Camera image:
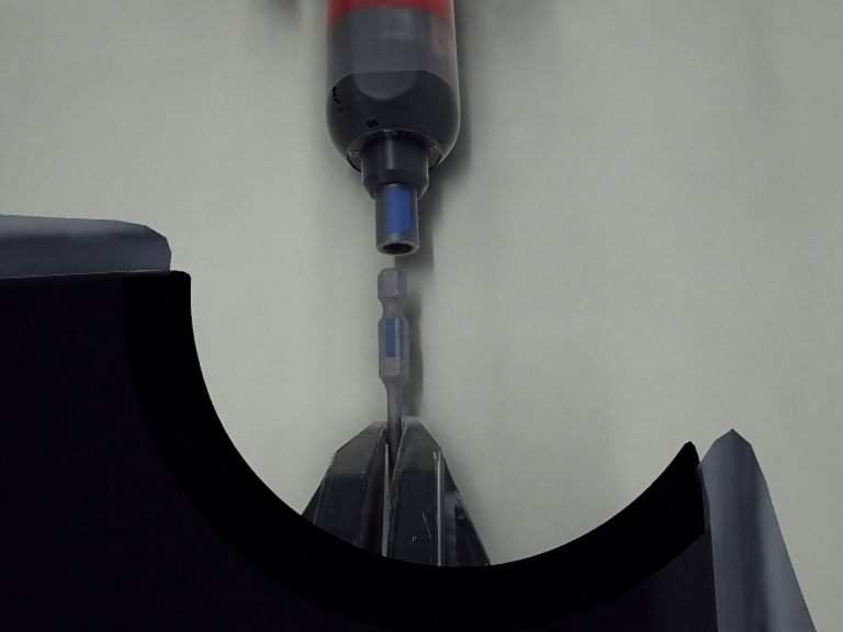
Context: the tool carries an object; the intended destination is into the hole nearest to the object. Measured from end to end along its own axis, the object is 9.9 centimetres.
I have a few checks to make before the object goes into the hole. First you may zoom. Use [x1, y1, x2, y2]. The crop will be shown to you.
[260, 190, 450, 380]
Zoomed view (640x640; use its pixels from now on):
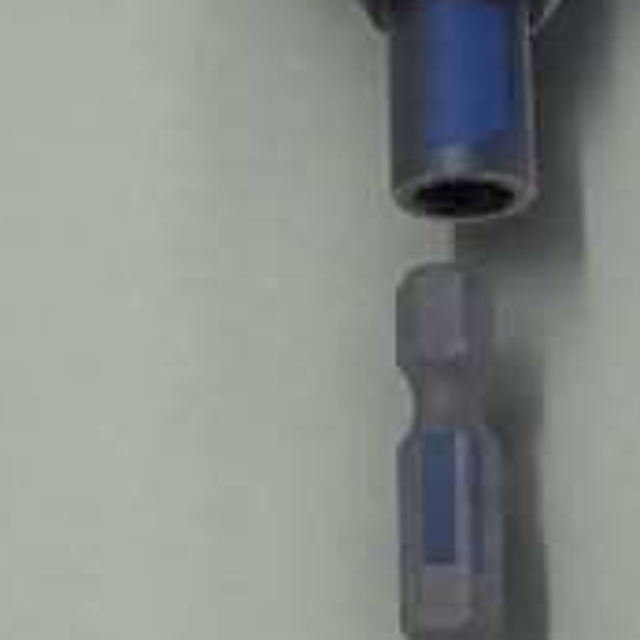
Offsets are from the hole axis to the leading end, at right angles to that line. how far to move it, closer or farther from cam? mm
closer, 2 mm
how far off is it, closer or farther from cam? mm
farther, 2 mm
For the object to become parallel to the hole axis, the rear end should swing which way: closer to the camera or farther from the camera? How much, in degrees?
Closer, 1°
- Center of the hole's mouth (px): [463, 199]
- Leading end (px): [443, 273]
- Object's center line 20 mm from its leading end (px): [449, 549]
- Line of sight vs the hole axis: 70°
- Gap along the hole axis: 5 mm
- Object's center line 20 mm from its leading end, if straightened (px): [452, 549]
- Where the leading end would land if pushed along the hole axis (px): [441, 208]
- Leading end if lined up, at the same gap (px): [465, 264]
